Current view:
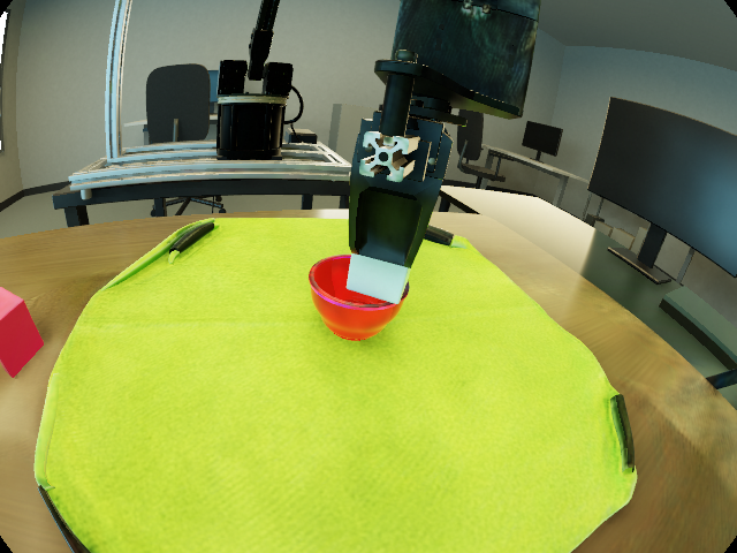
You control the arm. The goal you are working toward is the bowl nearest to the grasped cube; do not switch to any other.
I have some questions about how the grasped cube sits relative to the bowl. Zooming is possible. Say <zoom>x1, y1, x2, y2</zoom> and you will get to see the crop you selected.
<zoom>280, 150, 540, 410</zoom>
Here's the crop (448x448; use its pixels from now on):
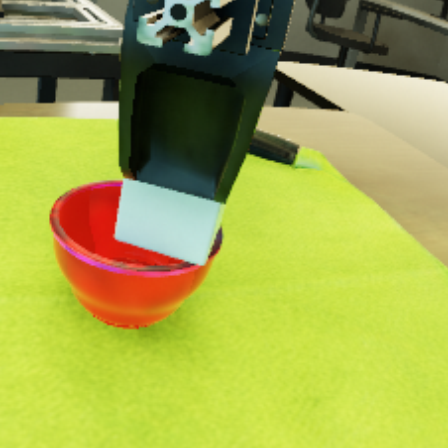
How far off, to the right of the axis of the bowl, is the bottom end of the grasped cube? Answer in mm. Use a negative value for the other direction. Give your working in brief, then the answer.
Lower end at (170, 231), bowl at (137, 218)
Gap along the axis ≈ 1.0 mm
Pushed straight in, it lands at (169, 234)
Its miss has a component of 34.3 px to the right
Scale that way ≈ 3.77 px/mm
Offset = 34.3 / 3.77 = 9.1 mm
Final answer: +9.1
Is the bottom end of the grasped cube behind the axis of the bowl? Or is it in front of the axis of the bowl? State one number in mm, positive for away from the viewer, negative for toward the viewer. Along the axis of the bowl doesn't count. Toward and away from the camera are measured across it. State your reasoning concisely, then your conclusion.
Lower end at (170, 231), bowl at (137, 218)
Gap along the axis ≈ 1.0 mm
Pushed straight in, it lands at (169, 234)
Its miss has a component of 10.4 px toward the viewer
Scale that way ≈ 1.91 px/mm
Offset = 10.4 / 1.91 = 5.4 mm
Final answer: -5.4
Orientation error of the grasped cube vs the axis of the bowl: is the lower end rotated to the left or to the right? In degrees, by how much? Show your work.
Lower end at (170, 231)
10 mm back along its center line: (177, 197)
If it were straight, that would be at (176, 197)
The difference has a component of 1.1 px to the right
At about 3.98 px/mm, that's 1.1 / 3.98 = 0.3 mm
Its tail end leans asin(0.3 / 10) = 2° that way, so its lower end points to the left
Final answer: 2 degrees left
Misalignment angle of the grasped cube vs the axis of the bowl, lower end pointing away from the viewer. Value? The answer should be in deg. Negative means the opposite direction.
0
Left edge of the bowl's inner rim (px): (60, 205)
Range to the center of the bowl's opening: 14.4 cm
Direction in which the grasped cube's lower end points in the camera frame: [-0.17, 0.85, 0.50]
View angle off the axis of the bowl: 60 degrees
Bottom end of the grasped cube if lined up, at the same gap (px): (138, 215)
